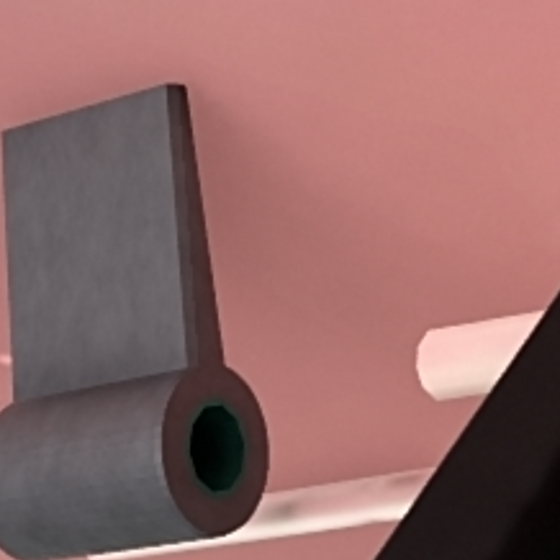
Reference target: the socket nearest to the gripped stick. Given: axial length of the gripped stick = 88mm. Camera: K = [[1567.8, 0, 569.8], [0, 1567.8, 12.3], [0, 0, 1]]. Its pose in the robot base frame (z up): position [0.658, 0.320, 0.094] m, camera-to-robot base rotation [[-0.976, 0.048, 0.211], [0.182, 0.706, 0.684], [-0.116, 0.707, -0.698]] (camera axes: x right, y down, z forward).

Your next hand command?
Shift the gripped stick 4 mm toward the bottom of the picture and 2 mm away from the viewer. Then guide it straight in.
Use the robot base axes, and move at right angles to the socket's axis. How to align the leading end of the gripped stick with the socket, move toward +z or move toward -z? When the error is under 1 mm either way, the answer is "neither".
+z
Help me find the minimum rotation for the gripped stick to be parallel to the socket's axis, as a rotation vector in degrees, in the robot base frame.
[1, -2, -1]
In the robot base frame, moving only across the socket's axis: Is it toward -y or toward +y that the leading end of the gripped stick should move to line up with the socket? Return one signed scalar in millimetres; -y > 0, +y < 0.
-4
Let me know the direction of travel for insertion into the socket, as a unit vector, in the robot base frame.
[0.96, 0.28, 0.00]
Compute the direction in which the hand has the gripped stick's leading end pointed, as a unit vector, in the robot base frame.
[0.95, 0.30, -0.03]
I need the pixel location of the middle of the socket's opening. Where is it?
x=217, y=448
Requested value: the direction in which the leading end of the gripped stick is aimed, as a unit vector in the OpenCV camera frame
[-0.87, 0.23, 0.43]
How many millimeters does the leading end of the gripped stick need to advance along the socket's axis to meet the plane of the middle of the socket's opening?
24 mm
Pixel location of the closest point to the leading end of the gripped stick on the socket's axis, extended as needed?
x=455, y=407
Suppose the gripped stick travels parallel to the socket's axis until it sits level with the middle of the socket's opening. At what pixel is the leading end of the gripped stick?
x=195, y=409
